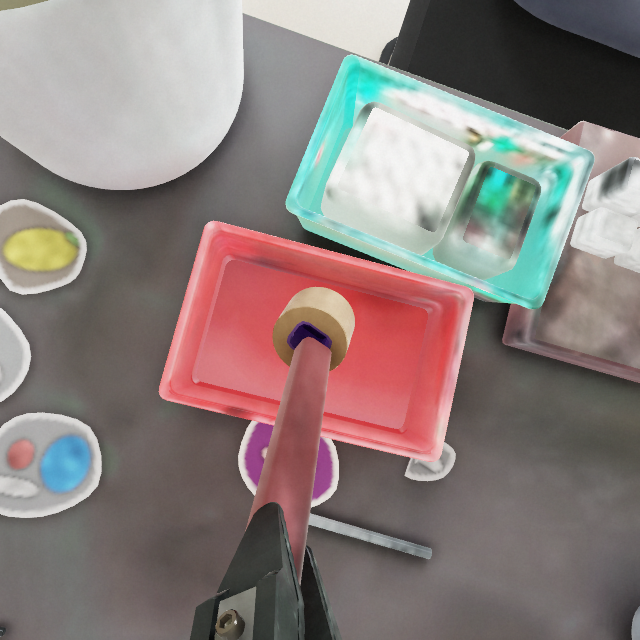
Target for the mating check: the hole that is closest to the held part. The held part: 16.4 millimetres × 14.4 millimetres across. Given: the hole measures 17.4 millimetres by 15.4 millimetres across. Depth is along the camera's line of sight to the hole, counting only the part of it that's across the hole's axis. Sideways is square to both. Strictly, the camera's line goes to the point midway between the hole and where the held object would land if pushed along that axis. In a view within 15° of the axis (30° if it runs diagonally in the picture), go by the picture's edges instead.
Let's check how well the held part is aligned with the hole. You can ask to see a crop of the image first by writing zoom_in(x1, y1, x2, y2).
zoom_in(230, 310, 360, 440)
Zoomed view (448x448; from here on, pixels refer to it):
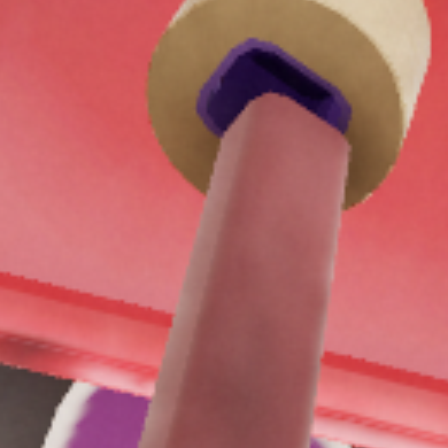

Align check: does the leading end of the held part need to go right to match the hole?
no

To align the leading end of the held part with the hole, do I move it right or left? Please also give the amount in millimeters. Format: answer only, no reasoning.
left, 3.8 mm

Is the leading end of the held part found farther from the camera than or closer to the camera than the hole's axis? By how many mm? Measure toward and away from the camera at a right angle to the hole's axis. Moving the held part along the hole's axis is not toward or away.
farther, 3.3 mm

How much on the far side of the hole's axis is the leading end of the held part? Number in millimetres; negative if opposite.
+3.3

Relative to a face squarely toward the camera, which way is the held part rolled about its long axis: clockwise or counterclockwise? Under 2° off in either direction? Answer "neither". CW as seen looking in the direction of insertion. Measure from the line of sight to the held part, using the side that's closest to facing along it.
clockwise

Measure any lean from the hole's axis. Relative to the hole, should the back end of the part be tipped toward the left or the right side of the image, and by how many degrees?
Toward the left side, 6.6 degrees

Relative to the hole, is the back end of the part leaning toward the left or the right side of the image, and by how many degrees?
Toward the right side, 6.6 degrees
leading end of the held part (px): [284, 148]
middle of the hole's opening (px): [273, 110]
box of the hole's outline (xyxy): [205, 49, 341, 169]
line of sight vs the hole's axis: 30.6°
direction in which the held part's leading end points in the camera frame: [0.09, -0.45, 0.89]
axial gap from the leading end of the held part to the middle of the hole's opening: 2.8 mm
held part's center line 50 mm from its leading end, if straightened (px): [191, 357]
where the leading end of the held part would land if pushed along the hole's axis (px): [288, 139]
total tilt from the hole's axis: 6.6°
